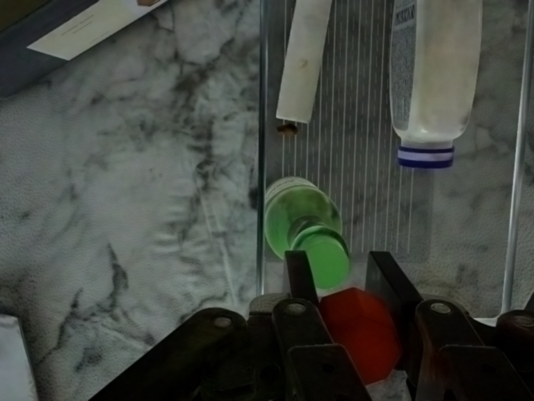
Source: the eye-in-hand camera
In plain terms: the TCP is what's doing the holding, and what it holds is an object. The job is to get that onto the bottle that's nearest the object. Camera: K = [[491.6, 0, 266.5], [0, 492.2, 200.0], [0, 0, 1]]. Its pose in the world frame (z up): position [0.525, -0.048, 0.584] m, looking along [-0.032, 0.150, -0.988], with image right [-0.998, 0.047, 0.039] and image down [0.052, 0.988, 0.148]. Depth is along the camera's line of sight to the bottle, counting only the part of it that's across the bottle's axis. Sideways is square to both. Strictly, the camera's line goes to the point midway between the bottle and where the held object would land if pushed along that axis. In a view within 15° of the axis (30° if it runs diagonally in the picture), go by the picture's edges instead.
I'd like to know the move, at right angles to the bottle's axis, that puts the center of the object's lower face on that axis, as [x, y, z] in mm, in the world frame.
[-4.9, 5.4, 0.0]
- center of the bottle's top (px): (325,266)
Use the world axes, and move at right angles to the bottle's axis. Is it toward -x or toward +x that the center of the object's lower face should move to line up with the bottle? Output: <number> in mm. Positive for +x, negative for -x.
-4.9
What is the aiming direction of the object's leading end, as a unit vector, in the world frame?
[-0.01, -0.18, -0.98]
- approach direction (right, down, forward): [-0.04, -0.15, 0.99]
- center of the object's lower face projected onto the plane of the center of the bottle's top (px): (314,255)
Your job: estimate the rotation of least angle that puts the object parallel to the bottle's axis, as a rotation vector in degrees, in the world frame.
[11, -1, 0]
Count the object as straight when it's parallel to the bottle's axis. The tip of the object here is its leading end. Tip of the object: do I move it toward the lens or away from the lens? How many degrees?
Away from the lens, 9°
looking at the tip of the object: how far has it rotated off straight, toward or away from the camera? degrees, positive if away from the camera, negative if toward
-9°
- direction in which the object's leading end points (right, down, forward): [-0.03, -0.33, 0.94]
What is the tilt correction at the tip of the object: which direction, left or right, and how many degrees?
Left, 5°
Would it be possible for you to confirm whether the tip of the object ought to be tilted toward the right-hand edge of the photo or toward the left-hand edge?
It ought to be tilted toward the left-hand edge.
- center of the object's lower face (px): (350,325)
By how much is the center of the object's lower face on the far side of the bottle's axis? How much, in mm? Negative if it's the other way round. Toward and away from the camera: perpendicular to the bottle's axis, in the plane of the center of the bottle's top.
-7.0
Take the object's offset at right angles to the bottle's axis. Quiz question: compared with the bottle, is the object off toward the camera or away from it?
Toward it
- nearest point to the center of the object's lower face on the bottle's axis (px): (367,341)
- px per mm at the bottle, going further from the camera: 2.1
